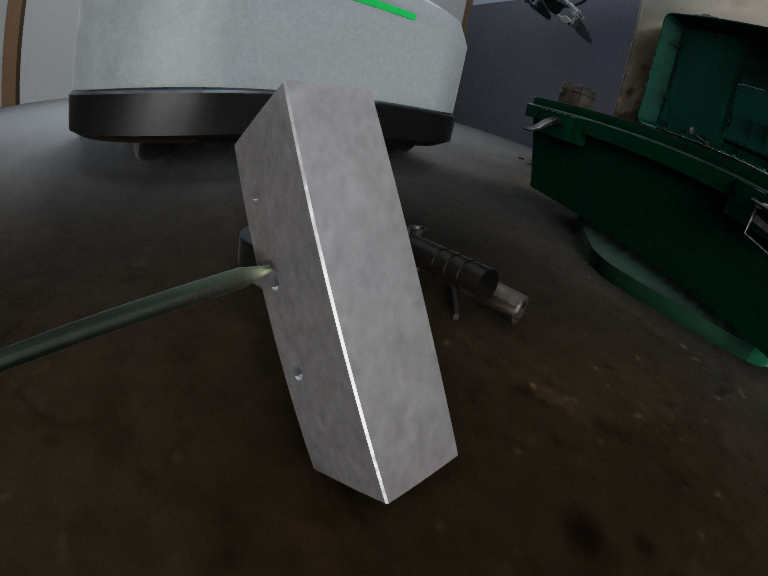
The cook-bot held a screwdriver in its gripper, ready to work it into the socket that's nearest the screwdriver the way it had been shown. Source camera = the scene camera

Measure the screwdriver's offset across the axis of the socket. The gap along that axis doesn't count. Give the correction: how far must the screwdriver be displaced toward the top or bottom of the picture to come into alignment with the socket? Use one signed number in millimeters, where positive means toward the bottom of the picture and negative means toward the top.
+3 mm
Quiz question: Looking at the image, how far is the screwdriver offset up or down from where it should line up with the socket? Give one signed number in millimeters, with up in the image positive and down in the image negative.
+3 mm
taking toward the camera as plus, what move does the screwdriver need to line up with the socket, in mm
-5 mm
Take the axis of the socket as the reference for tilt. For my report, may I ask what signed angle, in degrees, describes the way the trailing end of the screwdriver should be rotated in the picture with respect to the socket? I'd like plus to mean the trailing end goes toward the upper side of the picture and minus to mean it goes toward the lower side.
+5°
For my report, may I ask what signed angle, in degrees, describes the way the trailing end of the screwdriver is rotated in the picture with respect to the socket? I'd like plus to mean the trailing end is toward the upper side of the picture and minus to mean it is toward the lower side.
-5°
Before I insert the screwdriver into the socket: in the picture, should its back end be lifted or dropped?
Lifted
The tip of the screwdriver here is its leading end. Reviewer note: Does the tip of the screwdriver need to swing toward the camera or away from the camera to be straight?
The tip needs to swing 8° away from the camera.
